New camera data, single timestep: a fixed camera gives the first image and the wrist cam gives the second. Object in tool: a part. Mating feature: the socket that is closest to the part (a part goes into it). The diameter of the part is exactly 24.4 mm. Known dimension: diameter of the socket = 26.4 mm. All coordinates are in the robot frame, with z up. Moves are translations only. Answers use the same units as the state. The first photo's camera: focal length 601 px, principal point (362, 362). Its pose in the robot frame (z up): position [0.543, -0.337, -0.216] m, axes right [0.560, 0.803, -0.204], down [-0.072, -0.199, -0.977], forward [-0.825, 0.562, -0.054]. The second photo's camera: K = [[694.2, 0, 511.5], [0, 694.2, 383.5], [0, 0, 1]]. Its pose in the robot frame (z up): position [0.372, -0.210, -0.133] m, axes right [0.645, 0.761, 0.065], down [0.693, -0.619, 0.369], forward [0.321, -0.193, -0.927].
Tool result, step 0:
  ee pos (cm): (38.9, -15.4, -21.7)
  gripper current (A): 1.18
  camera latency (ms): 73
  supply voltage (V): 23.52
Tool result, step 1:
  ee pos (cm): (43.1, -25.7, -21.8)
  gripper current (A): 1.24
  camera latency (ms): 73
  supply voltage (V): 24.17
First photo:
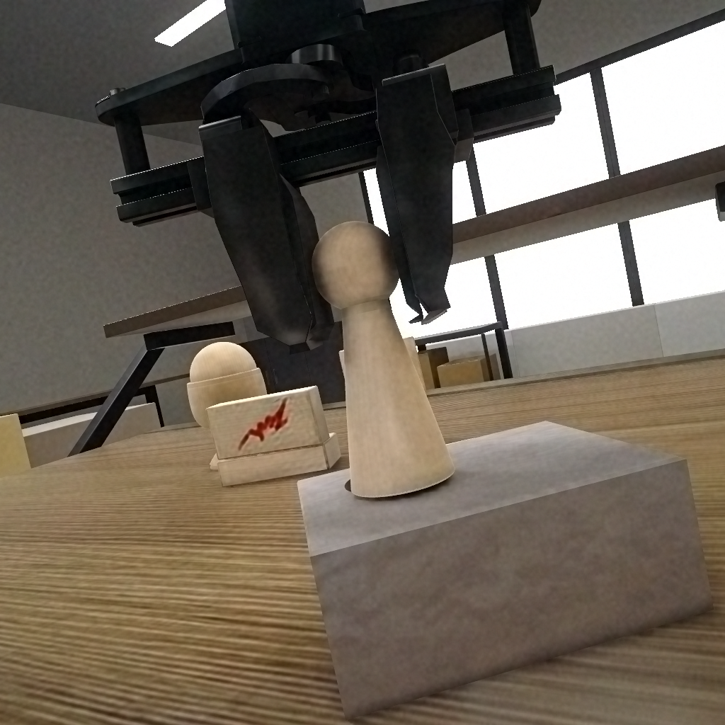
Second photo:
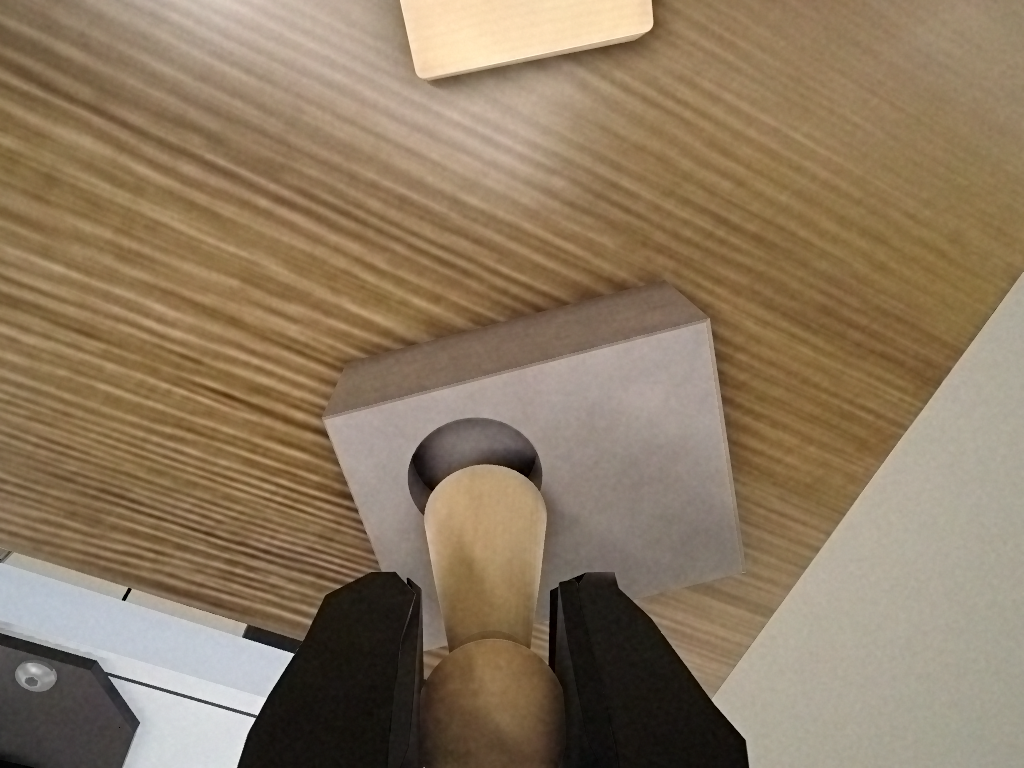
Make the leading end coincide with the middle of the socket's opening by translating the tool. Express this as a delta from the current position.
(-0.8, 0.4, -0.1)
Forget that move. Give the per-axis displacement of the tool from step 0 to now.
(4.2, -10.3, -0.1)
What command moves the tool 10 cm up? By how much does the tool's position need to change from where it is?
(0.0, 0.0, 10.0)
